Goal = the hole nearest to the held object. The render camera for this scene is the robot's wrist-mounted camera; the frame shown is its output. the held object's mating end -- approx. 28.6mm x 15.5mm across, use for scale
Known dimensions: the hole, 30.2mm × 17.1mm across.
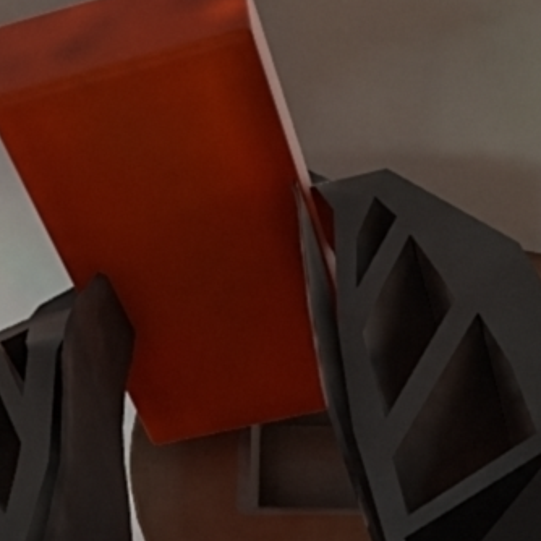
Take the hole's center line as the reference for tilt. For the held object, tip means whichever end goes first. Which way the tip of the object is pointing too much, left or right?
It points too much to the right.

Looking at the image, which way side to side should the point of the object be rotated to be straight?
Left

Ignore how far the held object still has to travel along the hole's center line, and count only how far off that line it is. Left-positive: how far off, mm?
13.2 mm

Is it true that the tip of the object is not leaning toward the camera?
No

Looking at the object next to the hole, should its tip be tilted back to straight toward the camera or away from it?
Its tip should be tilted back away from the camera.

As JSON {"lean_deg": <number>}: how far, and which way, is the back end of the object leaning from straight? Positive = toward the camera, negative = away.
{"lean_deg": -15}

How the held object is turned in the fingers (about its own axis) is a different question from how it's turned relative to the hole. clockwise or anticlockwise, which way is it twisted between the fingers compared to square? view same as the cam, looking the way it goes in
anticlockwise

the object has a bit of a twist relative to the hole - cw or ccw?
ccw

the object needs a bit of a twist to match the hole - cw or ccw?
cw

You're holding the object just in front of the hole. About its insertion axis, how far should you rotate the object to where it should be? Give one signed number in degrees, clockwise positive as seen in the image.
+9°

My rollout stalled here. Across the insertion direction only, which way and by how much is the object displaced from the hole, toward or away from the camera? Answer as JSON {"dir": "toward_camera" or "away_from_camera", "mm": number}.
{"dir": "away_from_camera", "mm": 7.5}

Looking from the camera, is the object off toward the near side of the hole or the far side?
Far side
